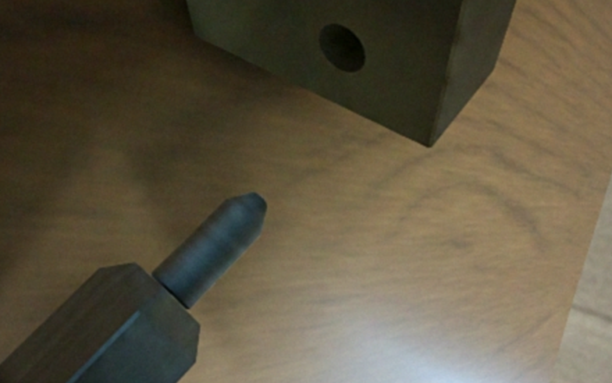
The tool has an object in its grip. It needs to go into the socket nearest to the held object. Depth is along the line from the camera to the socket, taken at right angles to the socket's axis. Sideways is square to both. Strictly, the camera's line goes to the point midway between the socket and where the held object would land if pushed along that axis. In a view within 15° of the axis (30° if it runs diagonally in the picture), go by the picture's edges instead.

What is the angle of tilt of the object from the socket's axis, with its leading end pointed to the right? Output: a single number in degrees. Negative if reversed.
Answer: 1.0
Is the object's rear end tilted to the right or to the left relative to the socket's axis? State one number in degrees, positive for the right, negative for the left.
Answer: -1.0
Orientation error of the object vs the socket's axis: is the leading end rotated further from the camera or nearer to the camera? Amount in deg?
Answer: nearer, 8.2°
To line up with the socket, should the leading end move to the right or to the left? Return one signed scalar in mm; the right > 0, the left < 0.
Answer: -5.2
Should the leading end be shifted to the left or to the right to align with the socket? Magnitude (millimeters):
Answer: left, 5.2 mm
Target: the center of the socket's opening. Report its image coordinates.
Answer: x=341, y=48
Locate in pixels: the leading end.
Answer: x=261, y=198
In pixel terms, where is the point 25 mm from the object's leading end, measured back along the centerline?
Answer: x=88, y=374
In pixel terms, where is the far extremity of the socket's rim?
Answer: x=330, y=62
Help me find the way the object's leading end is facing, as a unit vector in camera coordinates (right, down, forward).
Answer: [0.68, -0.70, 0.22]
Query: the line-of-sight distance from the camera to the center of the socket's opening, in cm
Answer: 7.0 cm
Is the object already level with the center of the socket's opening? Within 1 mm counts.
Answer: no
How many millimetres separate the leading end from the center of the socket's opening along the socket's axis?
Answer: 22.1 mm
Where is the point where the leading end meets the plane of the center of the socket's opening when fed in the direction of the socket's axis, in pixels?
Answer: x=374, y=76
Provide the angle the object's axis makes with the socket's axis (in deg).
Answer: 8.2°
